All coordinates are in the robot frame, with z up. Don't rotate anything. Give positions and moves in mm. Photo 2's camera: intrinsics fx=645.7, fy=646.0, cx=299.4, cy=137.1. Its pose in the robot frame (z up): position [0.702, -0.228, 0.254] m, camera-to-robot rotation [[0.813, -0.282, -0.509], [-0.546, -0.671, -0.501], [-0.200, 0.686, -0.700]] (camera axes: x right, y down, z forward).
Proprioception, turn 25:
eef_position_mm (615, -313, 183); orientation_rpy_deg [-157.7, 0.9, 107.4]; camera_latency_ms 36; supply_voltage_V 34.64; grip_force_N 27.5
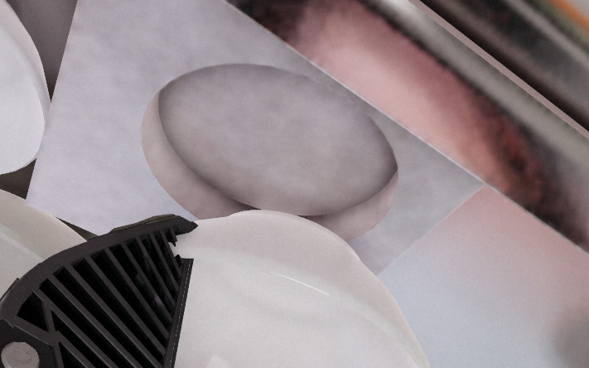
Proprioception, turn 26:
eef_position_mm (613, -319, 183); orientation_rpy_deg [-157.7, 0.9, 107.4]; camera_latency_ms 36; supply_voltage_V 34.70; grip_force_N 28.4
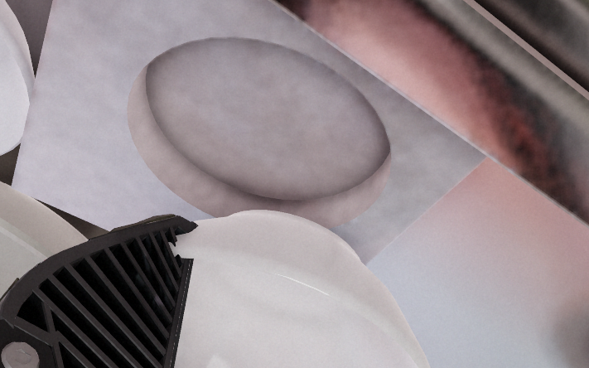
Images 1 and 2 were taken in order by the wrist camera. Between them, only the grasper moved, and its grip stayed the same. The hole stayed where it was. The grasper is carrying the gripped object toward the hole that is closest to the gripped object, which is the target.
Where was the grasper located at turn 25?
(615, -313, 183)
